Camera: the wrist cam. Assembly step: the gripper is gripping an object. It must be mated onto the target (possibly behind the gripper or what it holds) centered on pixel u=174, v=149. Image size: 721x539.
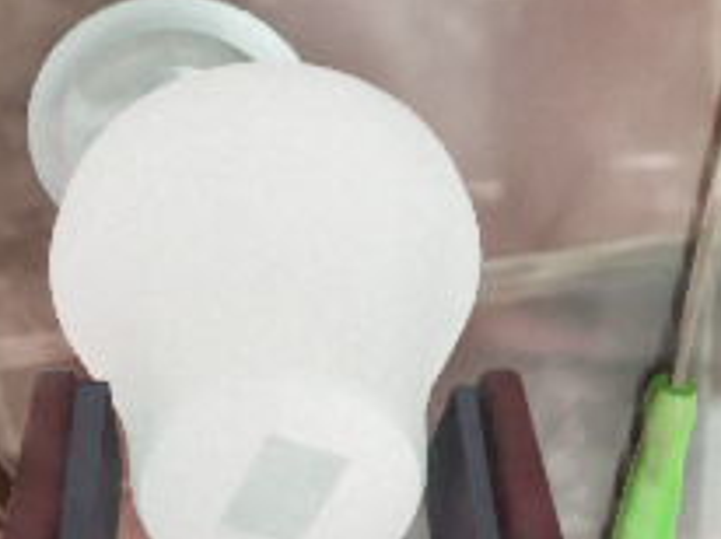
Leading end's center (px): (266, 246)
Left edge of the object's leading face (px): (60, 239)
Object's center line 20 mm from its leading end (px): (271, 331)
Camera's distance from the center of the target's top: 16.9 cm
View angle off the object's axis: 32°
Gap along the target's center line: 29.8 mm
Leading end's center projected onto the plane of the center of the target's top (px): (262, 156)
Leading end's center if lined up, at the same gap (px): (161, 238)

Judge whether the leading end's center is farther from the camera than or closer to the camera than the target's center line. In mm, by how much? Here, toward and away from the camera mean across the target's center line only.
0.6 mm farther
